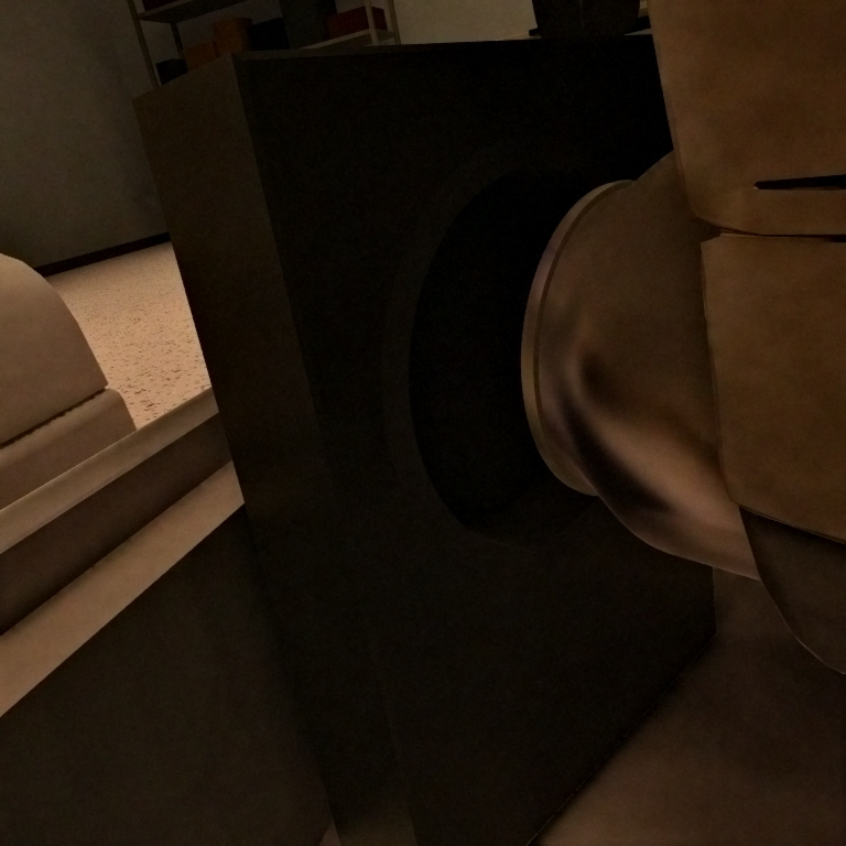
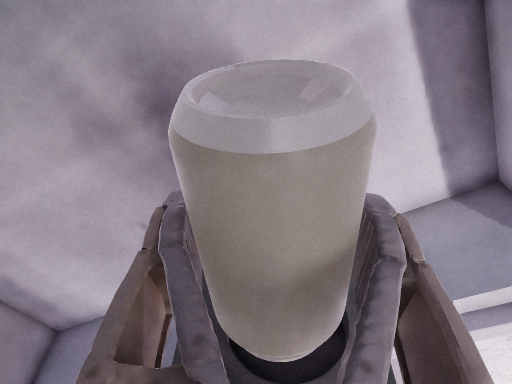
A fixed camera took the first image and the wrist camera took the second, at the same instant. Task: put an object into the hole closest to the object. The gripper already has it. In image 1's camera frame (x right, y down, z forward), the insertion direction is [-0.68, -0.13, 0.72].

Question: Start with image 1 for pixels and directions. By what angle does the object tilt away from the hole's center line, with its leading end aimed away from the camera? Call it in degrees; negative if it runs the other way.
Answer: -1
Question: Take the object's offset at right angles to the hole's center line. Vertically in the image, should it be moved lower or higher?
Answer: Lower
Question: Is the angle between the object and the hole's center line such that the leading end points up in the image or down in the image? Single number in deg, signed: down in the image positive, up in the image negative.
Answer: -1
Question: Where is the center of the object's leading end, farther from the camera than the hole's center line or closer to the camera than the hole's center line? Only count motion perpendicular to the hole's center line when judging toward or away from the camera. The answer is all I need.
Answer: Farther
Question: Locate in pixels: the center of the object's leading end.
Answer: x=615, y=342
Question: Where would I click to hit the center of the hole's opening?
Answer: x=547, y=362
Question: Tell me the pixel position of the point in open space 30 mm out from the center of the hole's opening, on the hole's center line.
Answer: x=699, y=375
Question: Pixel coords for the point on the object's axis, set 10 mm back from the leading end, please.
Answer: x=667, y=346
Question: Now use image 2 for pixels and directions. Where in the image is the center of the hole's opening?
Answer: x=285, y=316
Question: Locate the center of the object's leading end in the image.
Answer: x=278, y=310
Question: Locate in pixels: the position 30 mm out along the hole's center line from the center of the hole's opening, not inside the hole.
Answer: x=285, y=285
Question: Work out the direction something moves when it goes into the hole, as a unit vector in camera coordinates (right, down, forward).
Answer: [0.07, 0.78, 0.62]
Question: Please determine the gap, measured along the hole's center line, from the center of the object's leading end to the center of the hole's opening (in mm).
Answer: 13
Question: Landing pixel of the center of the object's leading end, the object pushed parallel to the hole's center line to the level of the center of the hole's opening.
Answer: x=279, y=322
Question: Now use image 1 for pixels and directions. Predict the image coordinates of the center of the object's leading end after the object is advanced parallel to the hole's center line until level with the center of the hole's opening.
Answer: x=557, y=339
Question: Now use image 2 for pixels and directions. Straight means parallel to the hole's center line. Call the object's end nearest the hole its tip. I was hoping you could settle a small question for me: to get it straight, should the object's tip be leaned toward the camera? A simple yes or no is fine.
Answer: No
